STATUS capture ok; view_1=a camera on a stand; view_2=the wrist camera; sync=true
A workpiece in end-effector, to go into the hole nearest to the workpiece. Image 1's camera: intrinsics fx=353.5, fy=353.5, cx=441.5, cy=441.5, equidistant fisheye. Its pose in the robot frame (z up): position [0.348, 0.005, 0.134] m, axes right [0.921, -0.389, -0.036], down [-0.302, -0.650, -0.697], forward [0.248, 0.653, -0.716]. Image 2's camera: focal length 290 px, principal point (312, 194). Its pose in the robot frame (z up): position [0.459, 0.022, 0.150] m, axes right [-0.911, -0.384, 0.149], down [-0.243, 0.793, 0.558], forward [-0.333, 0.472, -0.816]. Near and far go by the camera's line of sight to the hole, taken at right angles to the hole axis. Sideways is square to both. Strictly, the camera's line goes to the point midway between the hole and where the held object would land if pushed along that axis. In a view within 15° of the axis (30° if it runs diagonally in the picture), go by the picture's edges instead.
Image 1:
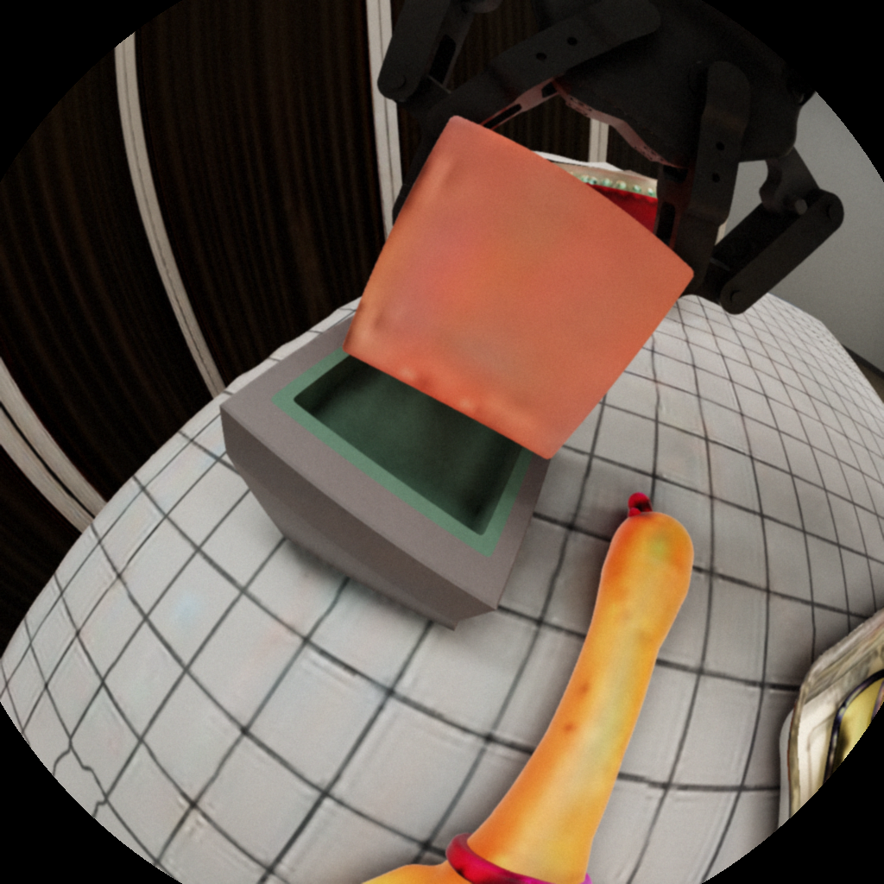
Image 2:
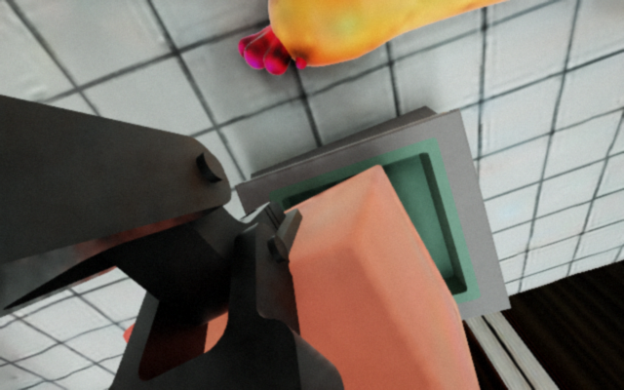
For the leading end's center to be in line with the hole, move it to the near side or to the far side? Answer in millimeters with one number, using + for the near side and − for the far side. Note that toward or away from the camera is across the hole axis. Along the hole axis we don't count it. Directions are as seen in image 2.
+2.6
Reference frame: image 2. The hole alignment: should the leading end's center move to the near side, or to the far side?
near side
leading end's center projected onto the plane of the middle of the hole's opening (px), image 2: (345, 256)
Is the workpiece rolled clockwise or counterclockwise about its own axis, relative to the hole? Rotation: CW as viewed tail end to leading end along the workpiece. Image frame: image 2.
counterclockwise
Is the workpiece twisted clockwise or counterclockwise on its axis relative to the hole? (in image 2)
counterclockwise
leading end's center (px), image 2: (346, 265)
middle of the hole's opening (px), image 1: (436, 403)
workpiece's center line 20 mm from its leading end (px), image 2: (337, 291)
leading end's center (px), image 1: (462, 363)
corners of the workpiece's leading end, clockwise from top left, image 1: (338, 351), (402, 301), (534, 374), (549, 464)
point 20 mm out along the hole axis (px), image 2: (381, 262)
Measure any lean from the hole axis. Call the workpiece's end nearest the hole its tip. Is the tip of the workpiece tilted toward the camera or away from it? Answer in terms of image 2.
toward
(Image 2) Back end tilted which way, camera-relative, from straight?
Away from the camera.
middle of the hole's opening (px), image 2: (374, 245)
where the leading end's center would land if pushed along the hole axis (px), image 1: (450, 381)
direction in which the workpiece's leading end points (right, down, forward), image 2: [0.28, -0.30, 0.91]
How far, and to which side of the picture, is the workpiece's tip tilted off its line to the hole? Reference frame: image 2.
13° to the right
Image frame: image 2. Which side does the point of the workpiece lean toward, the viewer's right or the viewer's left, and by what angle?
The viewer's right, 13°
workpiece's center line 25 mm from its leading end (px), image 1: (497, 305)
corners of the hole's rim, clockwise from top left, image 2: (280, 199), (428, 150), (468, 291), (328, 327)
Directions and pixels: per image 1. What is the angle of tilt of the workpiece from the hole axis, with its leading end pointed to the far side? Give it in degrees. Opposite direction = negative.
-14
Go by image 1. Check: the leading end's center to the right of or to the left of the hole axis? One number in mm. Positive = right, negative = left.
0.0
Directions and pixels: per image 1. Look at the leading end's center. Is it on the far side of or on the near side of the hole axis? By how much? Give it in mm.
14.7 mm to the far side
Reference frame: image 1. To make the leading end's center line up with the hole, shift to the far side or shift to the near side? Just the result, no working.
near side
